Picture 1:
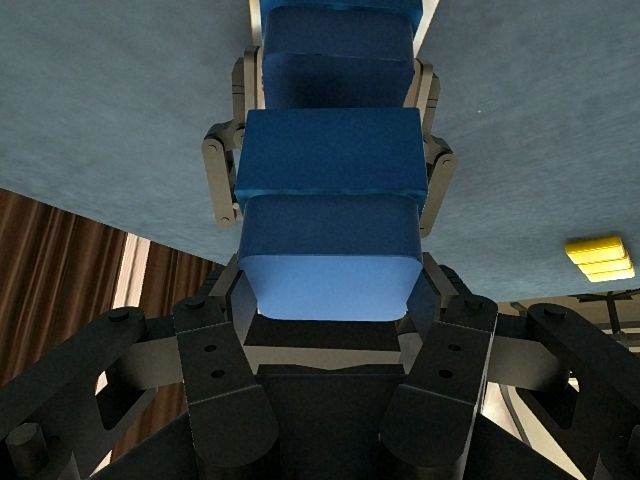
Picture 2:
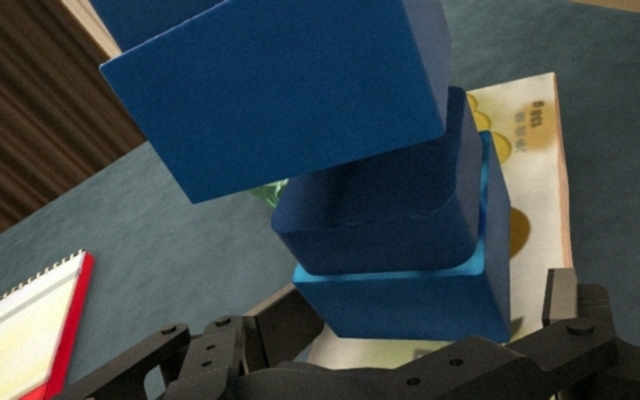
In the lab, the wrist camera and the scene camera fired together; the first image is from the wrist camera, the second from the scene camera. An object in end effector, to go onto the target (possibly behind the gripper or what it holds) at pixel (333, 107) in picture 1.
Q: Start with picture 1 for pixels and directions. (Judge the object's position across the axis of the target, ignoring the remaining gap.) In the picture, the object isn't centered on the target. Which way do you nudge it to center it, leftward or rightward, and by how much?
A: Leftward, 0.6 mm

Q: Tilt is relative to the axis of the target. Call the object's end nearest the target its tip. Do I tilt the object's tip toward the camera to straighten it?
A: Yes.

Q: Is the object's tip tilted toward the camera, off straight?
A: No.

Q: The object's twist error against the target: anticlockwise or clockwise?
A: The twist error is anticlockwise.

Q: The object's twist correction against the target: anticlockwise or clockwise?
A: The twist correction is clockwise.

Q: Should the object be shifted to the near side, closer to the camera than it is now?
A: Yes

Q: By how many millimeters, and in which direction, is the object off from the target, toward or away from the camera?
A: 9.1 mm away from the camera

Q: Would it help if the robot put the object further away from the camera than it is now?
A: No
